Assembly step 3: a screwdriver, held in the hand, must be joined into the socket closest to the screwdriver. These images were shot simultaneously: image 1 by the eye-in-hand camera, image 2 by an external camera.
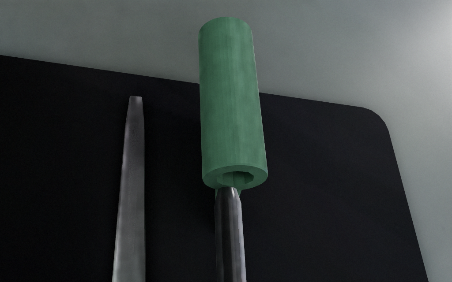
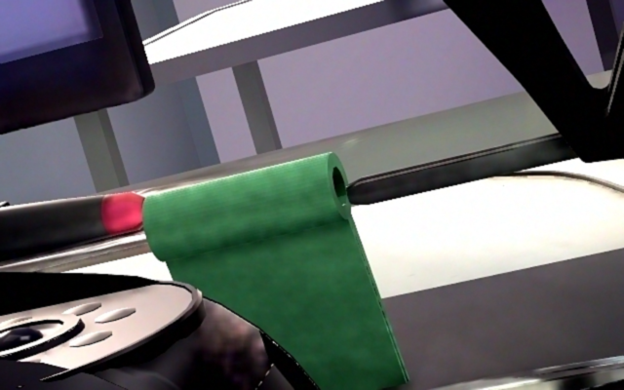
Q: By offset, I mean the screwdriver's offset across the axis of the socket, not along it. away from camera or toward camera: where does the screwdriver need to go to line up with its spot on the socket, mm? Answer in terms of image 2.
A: away from camera, 1.5 mm
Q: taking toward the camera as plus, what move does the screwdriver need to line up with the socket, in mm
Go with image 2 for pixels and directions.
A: -1.5 mm
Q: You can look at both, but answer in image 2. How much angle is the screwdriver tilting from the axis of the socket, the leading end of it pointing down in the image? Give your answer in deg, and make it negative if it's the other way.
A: 0
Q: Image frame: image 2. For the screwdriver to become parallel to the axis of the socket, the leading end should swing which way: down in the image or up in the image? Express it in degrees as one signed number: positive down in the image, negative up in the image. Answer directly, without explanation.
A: 0
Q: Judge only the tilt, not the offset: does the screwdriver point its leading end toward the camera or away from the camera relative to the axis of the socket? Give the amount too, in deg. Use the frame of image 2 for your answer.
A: 0°
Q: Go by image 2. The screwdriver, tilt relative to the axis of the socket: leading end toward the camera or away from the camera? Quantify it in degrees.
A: 0°
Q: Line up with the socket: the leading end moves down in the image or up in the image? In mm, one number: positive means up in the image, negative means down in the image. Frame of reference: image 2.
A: 3.0
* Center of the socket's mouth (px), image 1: (235, 178)
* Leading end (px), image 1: (226, 190)
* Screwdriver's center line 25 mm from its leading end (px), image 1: (231, 273)
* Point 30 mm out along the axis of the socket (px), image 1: (242, 279)
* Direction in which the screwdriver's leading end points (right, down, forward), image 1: [-0.05, -0.88, 0.47]
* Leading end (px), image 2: (349, 194)
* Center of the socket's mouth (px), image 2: (339, 186)
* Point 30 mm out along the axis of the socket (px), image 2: (438, 163)
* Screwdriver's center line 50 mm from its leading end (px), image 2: (516, 156)
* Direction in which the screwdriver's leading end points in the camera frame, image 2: [-0.93, 0.21, 0.29]
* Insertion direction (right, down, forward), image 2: [-0.93, 0.22, 0.28]
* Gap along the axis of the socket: 2.8 mm
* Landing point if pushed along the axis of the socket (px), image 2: (340, 196)
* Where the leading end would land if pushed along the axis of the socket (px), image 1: (226, 181)
